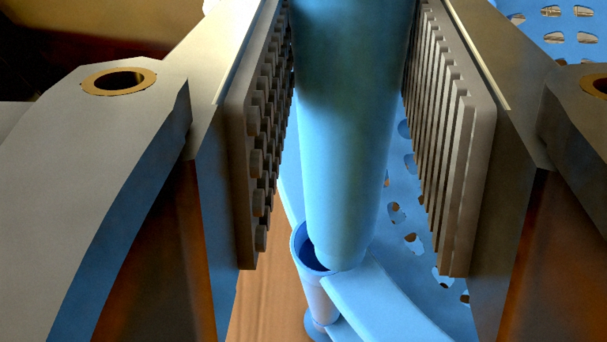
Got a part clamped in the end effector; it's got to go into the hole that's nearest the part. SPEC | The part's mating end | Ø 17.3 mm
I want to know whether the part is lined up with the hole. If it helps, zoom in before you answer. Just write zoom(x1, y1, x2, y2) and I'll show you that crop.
zoom(260, 150, 440, 330)
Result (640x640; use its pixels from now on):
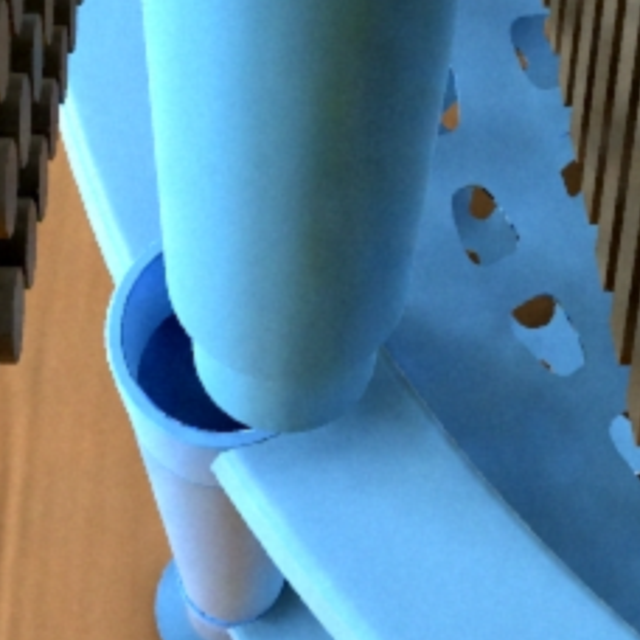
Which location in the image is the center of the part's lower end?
(284, 349)
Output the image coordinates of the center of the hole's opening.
(223, 331)
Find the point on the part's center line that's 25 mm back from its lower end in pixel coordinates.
(289, 235)
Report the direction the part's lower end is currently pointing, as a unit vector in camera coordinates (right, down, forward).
[0.04, 0.50, 0.87]
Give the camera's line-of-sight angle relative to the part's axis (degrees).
22
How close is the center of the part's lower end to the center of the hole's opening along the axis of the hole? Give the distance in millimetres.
Hard to tell from nearly end-on: about 0 to 12 mm. A side view would settle it.
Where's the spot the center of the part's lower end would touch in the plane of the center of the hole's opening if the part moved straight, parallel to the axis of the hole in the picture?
(283, 357)
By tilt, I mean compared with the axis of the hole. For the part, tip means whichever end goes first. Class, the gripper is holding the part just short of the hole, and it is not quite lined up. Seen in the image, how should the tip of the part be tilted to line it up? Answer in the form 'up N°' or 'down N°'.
up 11°
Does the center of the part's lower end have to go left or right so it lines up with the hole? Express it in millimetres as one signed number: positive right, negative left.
-5.8
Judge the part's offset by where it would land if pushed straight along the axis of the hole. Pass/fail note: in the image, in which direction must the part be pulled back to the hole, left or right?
Left
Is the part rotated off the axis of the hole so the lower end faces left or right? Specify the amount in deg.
0°
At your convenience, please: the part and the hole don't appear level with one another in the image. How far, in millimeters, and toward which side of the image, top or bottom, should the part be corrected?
Toward the top, 2.6 mm
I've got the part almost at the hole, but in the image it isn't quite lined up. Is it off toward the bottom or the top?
bottom
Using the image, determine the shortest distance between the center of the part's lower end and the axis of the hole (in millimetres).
6.3
